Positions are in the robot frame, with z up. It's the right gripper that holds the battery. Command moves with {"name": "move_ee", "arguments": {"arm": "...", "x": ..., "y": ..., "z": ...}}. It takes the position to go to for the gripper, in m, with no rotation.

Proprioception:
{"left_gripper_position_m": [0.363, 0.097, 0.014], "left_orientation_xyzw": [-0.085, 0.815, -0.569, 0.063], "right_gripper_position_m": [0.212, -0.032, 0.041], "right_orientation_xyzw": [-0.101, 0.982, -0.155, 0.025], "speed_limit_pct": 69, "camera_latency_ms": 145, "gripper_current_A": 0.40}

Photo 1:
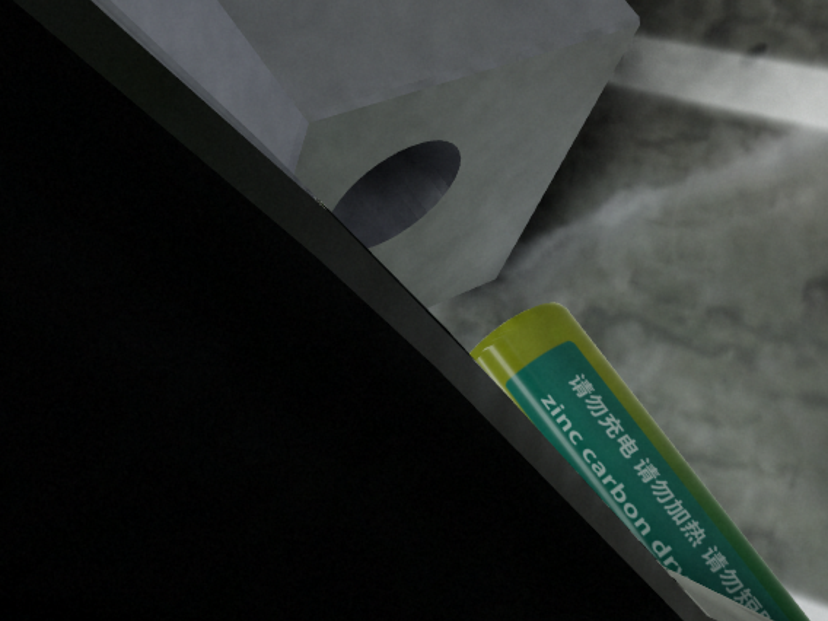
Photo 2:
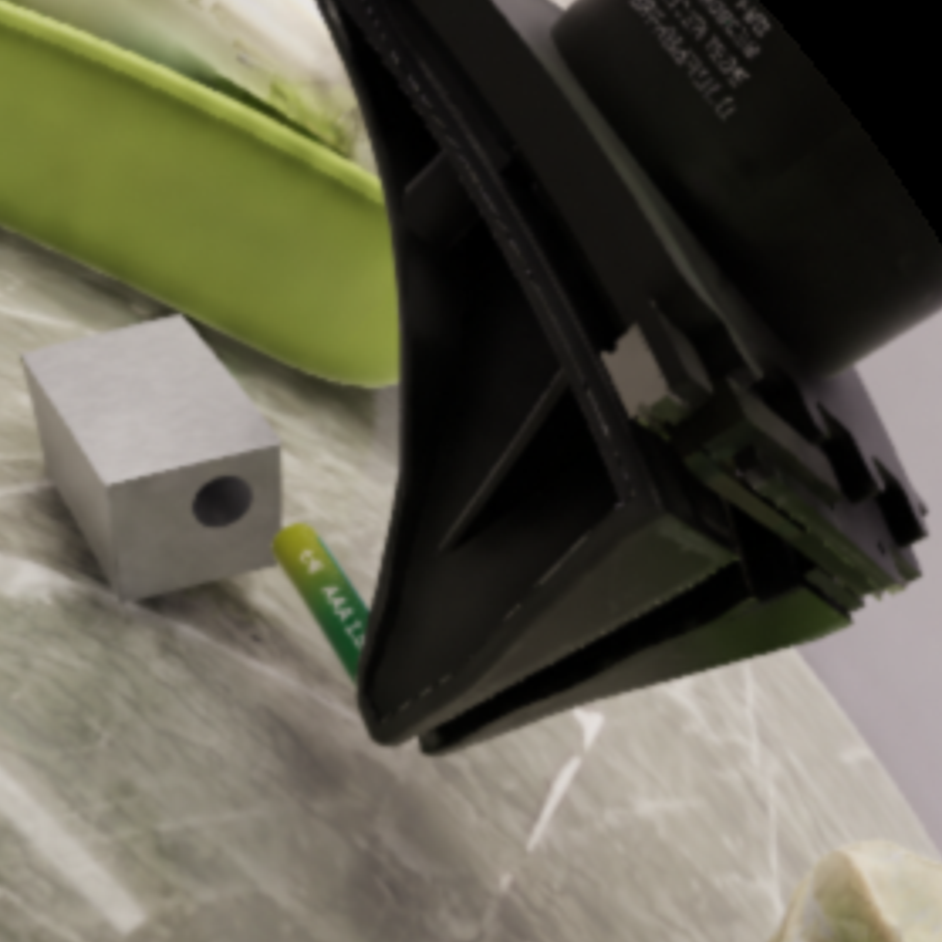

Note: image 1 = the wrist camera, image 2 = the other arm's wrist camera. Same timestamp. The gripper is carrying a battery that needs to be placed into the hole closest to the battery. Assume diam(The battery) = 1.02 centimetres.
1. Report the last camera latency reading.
145 ms
